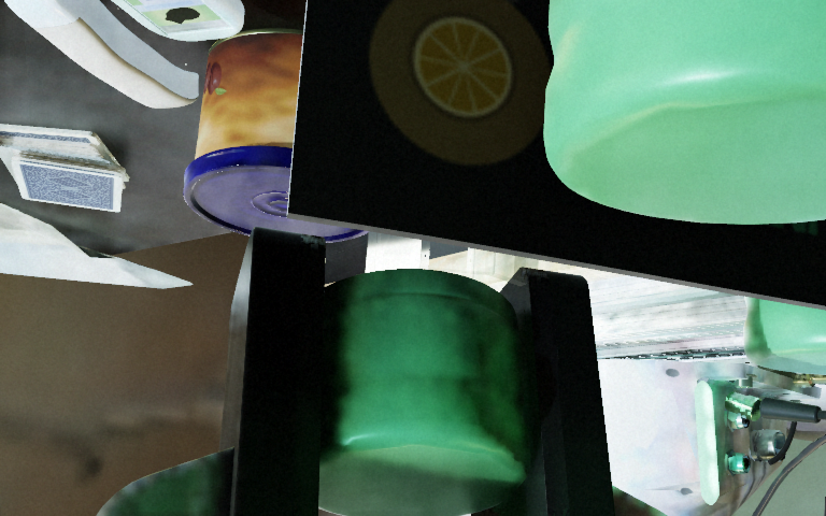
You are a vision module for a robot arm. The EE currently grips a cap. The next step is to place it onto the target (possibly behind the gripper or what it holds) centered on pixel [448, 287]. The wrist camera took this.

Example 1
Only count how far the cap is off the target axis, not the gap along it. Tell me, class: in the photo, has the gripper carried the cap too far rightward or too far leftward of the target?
It has carried it too far leftward.
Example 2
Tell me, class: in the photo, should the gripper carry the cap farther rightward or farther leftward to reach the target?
It should carry it farther rightward.
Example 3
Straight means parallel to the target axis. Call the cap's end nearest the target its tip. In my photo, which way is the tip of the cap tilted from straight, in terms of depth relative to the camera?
Away from the camera
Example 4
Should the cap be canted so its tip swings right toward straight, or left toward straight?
Right
